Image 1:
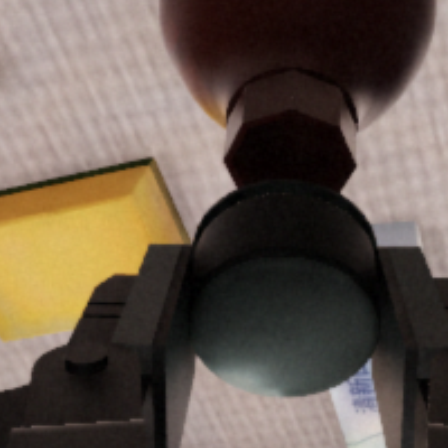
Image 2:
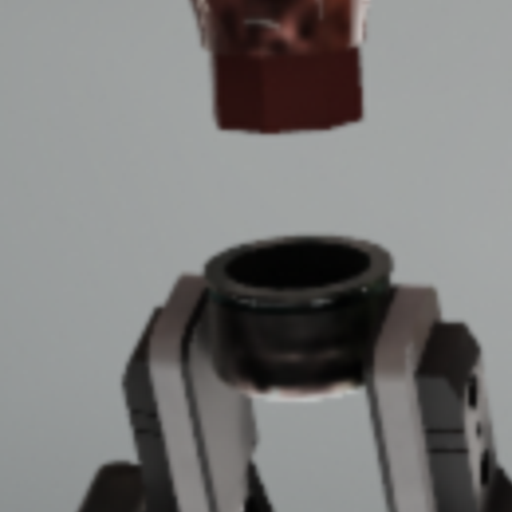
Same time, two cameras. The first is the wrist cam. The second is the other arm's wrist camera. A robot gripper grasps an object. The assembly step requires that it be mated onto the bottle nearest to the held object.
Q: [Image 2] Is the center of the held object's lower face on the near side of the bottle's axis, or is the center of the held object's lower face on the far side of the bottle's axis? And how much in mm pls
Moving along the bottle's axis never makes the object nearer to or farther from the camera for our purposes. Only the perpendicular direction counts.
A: 0.2 mm to the near side

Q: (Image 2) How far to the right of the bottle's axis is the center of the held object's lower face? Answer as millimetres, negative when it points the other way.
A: 0.0

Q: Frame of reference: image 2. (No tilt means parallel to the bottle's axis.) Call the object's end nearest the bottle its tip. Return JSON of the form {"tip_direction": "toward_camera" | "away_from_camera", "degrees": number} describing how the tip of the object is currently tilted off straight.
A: {"tip_direction": "toward_camera", "degrees": 5}

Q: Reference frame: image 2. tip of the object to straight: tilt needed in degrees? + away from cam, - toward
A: +5°
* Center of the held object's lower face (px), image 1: (284, 255)
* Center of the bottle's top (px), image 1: (289, 163)
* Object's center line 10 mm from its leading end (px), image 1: (284, 296)
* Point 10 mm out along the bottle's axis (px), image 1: (287, 199)
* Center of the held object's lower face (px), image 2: (298, 265)
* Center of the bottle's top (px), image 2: (288, 119)
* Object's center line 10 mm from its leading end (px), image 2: (302, 324)
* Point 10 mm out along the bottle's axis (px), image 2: (292, 181)
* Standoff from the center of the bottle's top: 23.5 mm
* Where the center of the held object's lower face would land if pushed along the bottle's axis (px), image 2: (289, 119)
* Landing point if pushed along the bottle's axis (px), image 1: (288, 164)

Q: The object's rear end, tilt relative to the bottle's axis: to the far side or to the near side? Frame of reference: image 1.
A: Near side
